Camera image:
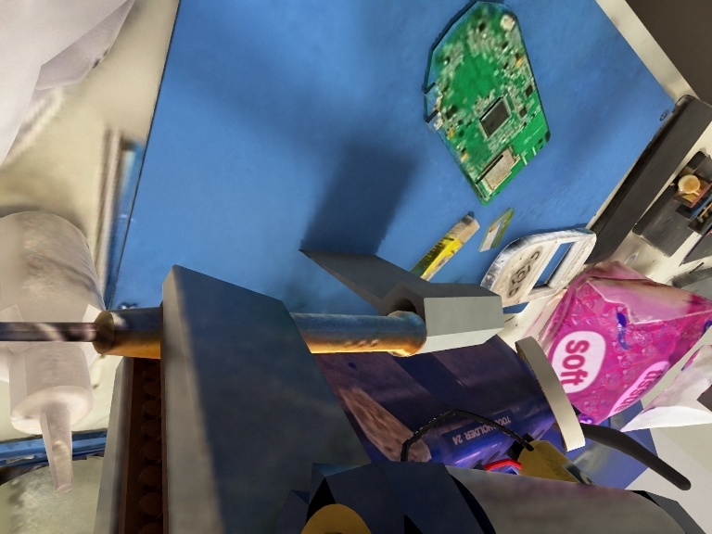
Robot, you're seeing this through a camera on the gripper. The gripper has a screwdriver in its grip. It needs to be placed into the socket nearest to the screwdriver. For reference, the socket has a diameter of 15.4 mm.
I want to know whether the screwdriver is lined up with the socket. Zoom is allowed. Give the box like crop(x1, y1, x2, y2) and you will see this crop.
crop(220, 150, 500, 430)
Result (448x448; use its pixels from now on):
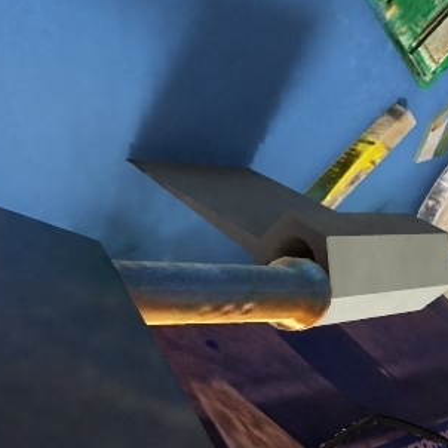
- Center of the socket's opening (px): (289, 269)
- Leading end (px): (302, 293)
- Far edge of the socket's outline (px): (264, 272)
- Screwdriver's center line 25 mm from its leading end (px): (238, 293)
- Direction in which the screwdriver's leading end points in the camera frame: [0.57, 0.13, 0.81]
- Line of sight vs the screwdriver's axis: 28°
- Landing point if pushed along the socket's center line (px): (309, 292)
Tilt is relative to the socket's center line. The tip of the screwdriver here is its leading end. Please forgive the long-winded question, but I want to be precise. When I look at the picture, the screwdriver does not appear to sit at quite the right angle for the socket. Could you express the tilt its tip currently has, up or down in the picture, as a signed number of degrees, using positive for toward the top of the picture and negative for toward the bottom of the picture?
-3°
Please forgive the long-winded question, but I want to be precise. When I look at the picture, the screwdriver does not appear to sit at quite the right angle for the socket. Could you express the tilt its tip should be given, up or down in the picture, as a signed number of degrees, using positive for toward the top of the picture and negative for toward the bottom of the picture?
+3°
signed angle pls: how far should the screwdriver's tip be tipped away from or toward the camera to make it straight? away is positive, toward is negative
-14°
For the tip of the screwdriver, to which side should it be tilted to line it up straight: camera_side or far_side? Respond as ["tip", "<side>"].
["tip", "camera_side"]
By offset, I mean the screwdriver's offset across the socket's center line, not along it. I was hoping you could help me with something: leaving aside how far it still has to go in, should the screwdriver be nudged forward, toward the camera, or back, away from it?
back
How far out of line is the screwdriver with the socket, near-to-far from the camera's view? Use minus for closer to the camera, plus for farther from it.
-5.0 mm
